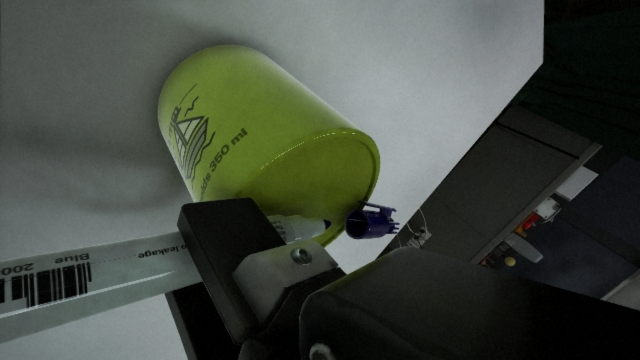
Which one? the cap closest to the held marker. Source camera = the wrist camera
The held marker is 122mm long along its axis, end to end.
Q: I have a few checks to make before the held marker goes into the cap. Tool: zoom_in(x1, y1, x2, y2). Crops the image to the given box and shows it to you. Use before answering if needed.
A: zoom_in(280, 180, 380, 280)
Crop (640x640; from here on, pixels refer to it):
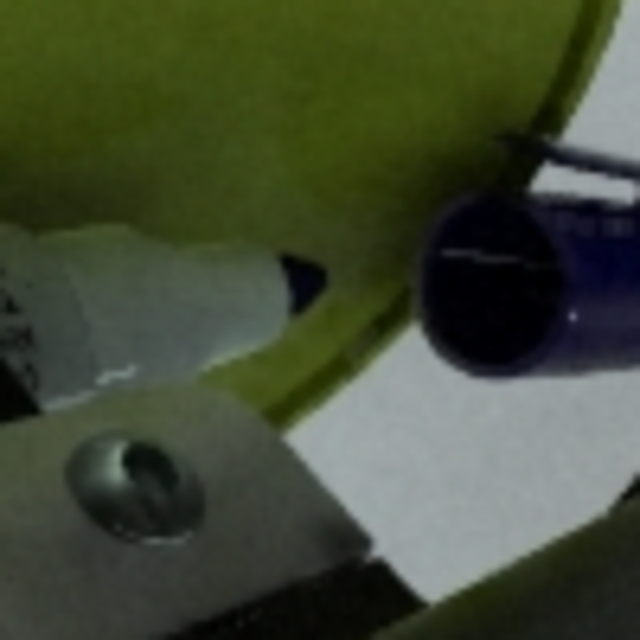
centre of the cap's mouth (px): [488, 282]
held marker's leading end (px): [321, 277]
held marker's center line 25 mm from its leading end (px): [51, 341]
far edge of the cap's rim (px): [419, 280]
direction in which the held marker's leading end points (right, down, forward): [0.67, -0.03, 0.74]
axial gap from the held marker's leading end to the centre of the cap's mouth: 23.0 mm
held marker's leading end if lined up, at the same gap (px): [317, 278]
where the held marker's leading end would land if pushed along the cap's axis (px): [492, 281]
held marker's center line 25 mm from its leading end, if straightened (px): [67, 271]
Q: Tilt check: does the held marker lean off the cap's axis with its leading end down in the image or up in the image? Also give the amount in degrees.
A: up, 9 deg
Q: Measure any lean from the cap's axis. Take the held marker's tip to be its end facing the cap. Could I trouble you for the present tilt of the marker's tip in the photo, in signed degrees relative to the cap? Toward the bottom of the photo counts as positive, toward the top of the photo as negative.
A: -9°
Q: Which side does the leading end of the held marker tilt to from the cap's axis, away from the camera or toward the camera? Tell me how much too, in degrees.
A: toward, 3 deg
